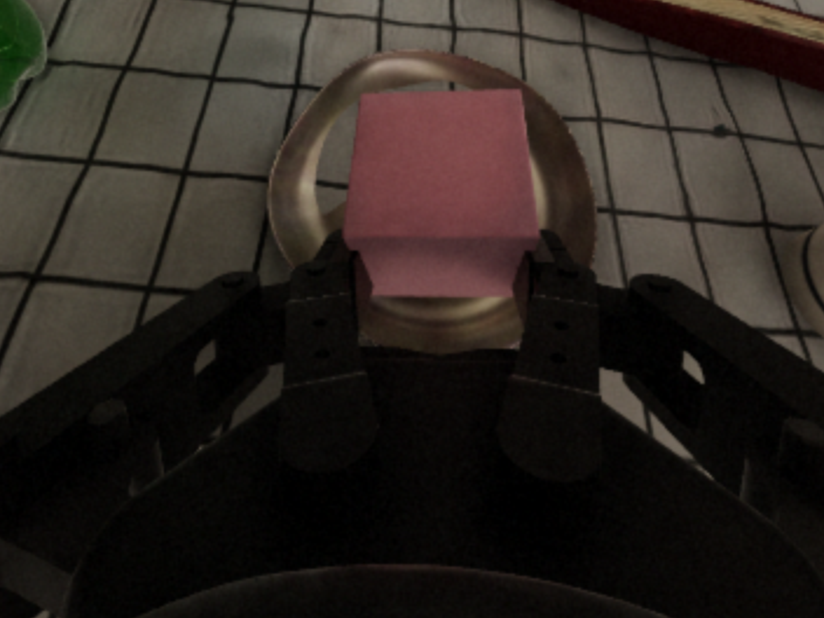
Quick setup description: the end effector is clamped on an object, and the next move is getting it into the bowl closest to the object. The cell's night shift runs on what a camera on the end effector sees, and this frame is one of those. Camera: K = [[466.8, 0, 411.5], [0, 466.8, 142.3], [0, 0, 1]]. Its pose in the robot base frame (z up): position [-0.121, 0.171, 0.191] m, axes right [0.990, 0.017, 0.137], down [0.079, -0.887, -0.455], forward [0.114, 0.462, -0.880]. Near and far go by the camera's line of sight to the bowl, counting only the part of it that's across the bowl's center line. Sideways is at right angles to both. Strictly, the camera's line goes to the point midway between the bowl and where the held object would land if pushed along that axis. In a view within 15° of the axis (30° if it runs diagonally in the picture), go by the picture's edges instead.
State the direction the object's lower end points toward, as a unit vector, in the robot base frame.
[0.20, -0.14, -0.97]
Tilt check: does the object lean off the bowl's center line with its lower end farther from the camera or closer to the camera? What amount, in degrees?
2° closer
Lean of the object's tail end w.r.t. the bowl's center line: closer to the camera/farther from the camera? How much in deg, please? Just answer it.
2° farther
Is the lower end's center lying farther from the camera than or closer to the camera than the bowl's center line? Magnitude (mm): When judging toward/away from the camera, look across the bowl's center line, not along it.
23 mm closer
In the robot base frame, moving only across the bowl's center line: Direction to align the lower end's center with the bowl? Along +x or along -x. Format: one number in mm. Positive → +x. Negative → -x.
1
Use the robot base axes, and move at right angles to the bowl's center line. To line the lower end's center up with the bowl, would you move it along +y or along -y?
+y
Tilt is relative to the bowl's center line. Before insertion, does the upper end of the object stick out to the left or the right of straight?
left
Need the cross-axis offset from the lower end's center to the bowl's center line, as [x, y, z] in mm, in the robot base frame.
[0.8, 25.6, 0.0]
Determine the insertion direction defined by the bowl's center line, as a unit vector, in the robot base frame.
[0.00, 0.00, -1.00]
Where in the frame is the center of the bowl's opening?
[436, 179]
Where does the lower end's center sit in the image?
[441, 229]
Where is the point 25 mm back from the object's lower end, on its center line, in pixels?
[440, 196]
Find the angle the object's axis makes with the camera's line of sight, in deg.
25
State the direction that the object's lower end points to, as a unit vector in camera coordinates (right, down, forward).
[0.06, 0.58, 0.81]
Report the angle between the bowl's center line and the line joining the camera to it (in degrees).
25
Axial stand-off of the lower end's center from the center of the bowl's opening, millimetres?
14 mm
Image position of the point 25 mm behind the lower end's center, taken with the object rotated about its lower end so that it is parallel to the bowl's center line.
[456, 206]
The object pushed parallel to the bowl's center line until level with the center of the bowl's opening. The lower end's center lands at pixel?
[434, 239]
